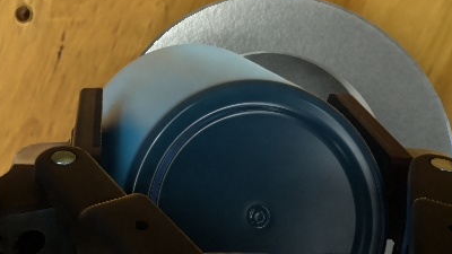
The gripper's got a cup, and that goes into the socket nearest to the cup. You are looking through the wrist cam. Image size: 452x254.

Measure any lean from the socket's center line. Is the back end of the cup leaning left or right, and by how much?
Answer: Right, 17°

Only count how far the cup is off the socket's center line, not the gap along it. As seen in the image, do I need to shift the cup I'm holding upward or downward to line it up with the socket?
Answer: downward

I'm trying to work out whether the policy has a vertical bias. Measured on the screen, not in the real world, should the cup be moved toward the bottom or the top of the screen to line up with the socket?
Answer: Bottom

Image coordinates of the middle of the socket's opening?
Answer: [270, 160]

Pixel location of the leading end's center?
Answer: [192, 155]

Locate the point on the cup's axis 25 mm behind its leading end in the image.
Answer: [205, 167]

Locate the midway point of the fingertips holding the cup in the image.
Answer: [210, 110]

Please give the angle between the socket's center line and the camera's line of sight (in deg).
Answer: 9

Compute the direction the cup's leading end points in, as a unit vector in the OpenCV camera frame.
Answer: [-0.06, 0.11, 0.99]

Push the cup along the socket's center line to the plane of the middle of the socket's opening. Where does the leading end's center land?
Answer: [198, 149]

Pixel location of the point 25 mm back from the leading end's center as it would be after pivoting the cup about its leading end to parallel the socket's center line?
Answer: [181, 168]

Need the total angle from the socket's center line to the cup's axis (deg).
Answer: 17
